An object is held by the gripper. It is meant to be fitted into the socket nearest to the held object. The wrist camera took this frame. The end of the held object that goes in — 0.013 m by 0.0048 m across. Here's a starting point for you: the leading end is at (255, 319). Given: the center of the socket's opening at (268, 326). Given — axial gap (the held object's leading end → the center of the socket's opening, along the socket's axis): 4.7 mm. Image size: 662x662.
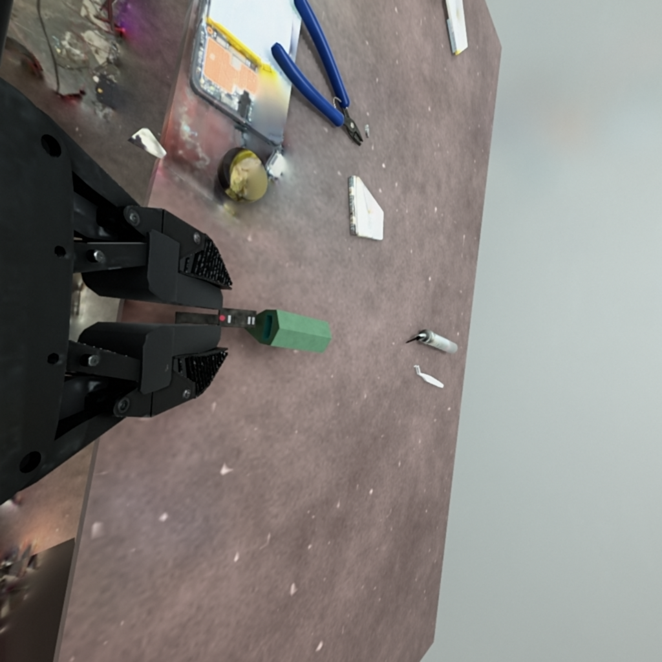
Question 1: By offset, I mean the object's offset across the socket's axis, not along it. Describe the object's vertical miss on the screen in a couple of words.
Too far up

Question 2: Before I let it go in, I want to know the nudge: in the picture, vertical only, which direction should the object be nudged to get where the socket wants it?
Down

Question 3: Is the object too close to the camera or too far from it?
Too far

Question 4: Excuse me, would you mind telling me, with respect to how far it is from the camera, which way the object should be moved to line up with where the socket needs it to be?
Nearer the camera

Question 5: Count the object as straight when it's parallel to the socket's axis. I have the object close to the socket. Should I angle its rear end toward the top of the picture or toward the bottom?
Top

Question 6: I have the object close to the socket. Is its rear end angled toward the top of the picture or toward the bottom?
Bottom

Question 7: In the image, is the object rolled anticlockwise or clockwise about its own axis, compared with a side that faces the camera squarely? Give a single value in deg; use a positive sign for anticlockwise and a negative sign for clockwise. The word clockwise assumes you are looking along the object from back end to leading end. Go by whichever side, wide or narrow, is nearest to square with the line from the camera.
-2

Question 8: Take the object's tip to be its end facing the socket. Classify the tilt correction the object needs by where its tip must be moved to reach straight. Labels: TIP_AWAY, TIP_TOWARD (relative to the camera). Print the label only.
TIP_AWAY

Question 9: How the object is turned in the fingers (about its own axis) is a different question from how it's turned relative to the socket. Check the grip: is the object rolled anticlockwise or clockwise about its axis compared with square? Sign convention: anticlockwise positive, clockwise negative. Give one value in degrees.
-2
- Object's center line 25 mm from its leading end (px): (219, 317)
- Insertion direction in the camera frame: [0.70, 0.15, 0.70]
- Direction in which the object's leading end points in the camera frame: [0.82, 0.05, 0.58]
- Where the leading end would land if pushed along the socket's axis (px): (260, 320)
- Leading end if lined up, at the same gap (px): (262, 325)
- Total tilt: 11°
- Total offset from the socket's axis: 12.0 mm
